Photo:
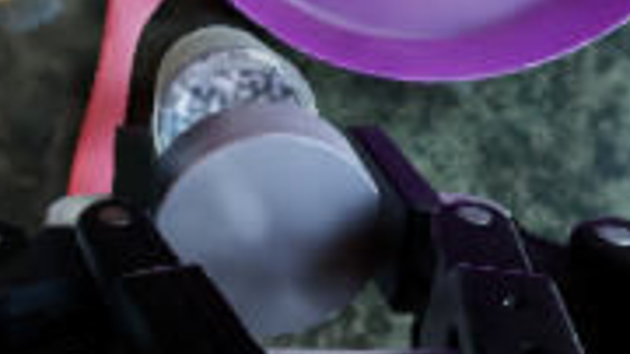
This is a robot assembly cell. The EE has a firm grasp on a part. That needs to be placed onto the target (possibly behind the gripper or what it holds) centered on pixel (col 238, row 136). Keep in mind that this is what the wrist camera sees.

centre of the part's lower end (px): [253, 202]
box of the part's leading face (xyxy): [145, 102, 362, 292]
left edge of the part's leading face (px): [145, 203]
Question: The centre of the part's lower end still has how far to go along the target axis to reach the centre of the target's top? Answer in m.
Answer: Unclear from nearly end-on: probably 0.032 to 0.053 m. A look from the side would settle it.
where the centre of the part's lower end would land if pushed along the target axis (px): [237, 158]
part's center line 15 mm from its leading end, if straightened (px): [262, 225]
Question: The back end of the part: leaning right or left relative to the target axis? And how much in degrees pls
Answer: right, 4°
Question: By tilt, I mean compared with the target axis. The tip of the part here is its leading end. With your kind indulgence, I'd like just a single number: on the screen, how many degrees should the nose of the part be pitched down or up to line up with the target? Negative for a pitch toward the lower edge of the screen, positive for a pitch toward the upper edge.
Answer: -13°
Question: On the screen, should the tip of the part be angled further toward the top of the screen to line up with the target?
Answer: No
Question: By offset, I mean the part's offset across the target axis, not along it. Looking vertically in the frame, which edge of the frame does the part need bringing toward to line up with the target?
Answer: The top edge
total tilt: 14°
